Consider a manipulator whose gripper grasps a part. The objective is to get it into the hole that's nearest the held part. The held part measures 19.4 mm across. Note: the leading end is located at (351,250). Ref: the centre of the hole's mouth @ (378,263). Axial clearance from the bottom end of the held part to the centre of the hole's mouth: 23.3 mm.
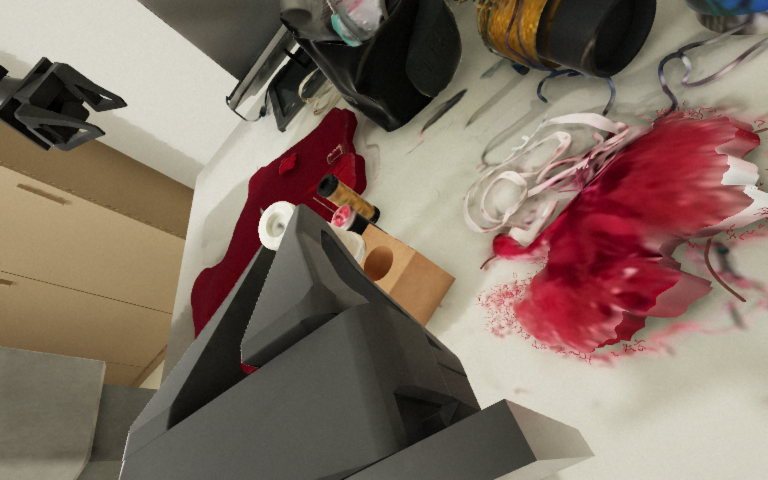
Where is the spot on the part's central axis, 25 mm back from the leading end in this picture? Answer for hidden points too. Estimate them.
(324,241)

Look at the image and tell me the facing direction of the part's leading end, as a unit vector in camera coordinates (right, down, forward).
[0.42, 0.21, 0.88]

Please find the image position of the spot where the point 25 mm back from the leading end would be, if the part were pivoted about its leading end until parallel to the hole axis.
(316,230)

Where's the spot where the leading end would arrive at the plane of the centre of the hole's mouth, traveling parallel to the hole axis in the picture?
(378,266)

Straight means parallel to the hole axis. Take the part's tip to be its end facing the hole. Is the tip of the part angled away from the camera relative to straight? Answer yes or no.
yes

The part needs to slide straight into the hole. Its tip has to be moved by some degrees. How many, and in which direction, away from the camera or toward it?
21 degrees, toward the camera.

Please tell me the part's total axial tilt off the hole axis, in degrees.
22
